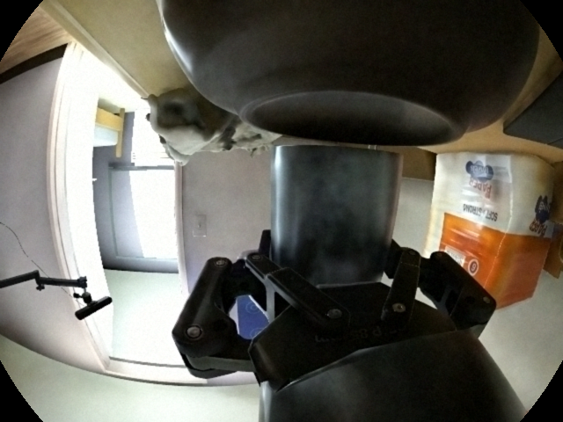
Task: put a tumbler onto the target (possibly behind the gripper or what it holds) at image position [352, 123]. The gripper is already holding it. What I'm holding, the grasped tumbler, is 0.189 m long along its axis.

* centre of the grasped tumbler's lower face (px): [337, 148]
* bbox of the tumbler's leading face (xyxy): [271, 144, 403, 154]
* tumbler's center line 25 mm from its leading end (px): [335, 189]
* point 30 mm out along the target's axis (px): [348, 185]
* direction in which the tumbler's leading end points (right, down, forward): [0.02, -0.97, -0.26]
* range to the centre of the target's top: 10.8 cm
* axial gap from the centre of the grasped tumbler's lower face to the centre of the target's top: 9.5 mm
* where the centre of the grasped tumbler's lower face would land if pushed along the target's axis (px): [338, 133]
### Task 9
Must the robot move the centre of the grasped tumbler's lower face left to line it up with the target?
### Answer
no
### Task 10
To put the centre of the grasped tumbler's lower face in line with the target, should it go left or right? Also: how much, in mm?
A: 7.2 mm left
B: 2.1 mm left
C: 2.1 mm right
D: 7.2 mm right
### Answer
D
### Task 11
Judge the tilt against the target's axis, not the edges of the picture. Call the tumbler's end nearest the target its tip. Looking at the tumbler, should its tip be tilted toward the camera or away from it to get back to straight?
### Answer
away
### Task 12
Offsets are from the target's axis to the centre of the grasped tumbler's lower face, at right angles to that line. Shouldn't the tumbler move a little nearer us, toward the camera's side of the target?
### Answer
Yes
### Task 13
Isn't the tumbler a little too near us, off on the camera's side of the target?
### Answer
No
